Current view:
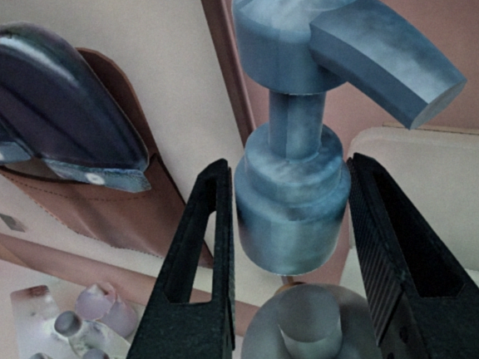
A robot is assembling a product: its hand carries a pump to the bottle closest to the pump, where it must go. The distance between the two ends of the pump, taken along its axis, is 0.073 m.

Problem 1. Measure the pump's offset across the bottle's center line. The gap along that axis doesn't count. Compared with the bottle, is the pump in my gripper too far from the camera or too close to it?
It's too far from the camera.
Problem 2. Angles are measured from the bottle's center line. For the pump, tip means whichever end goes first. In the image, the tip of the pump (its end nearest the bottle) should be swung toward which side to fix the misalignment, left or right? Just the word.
right
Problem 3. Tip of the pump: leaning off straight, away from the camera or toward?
Away
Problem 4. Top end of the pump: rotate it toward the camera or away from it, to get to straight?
Away
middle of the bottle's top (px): (307, 312)
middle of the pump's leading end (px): (287, 234)
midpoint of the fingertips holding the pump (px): (290, 174)
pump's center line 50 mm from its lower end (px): (297, 93)
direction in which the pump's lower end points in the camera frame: [0.03, 0.57, 0.82]
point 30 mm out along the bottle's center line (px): (298, 272)
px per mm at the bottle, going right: 2.7
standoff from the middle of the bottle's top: 4.2 cm
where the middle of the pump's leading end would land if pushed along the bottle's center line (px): (302, 297)
